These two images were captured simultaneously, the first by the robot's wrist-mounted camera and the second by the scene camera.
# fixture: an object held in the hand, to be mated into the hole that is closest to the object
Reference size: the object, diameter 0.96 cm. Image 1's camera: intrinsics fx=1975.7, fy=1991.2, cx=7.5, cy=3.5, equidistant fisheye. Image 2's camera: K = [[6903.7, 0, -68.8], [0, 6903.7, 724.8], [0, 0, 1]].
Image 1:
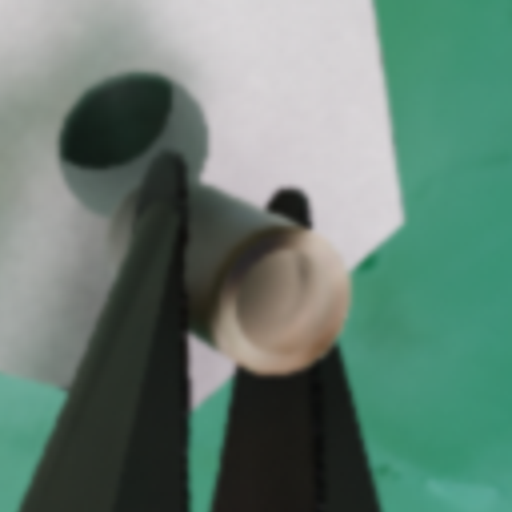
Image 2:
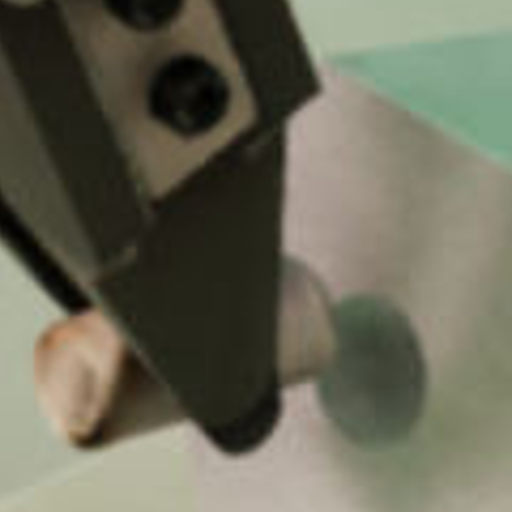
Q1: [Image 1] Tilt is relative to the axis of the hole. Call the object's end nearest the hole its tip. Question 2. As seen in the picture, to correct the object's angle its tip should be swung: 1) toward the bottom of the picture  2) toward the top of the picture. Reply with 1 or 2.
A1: 2
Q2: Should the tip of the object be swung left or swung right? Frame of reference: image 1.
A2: It should be swung right.
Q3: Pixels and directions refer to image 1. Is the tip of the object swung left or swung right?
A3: It's swung left.
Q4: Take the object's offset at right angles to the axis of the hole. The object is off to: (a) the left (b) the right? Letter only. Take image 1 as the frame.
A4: b
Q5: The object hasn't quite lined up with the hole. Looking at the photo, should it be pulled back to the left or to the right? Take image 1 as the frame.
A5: It should be pulled back to the left.
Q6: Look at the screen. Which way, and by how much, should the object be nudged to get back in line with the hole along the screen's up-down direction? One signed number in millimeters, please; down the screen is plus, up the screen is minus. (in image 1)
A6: -5 mm
